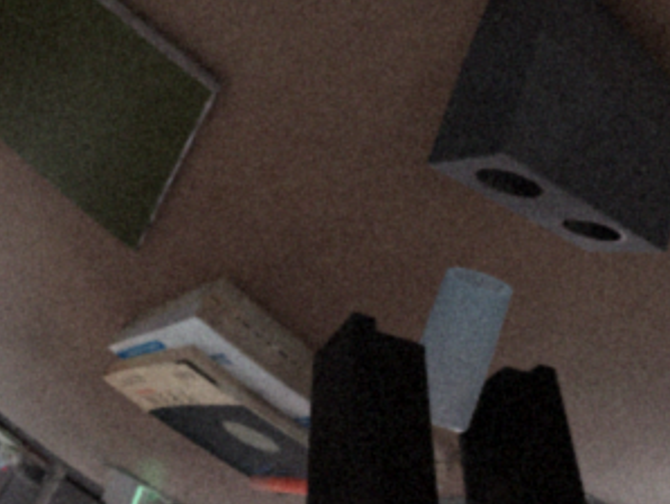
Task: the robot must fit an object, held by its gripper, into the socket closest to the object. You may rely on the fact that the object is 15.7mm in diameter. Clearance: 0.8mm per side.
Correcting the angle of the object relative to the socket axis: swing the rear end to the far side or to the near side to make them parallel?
Far side
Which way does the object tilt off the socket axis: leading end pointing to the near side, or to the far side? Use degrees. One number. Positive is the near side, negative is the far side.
-6
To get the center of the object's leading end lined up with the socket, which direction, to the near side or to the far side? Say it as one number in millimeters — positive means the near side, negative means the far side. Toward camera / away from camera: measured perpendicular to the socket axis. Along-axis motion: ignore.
-9
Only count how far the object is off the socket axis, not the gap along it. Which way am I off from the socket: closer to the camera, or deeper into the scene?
Closer to the camera.
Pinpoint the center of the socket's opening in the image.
(509, 183)
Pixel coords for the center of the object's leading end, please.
(479, 281)
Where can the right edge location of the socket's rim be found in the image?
(543, 193)
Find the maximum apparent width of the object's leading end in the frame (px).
70
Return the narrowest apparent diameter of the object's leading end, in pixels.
17
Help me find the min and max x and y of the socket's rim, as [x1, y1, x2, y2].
[475, 168, 543, 197]
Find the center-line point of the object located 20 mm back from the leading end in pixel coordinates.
(449, 366)
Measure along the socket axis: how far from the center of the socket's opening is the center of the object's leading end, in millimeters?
26 mm
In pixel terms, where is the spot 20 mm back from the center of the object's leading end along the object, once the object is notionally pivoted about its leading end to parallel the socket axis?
(450, 367)
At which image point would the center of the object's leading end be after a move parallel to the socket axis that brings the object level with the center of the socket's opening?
(513, 173)
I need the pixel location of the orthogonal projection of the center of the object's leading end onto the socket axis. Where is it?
(476, 285)
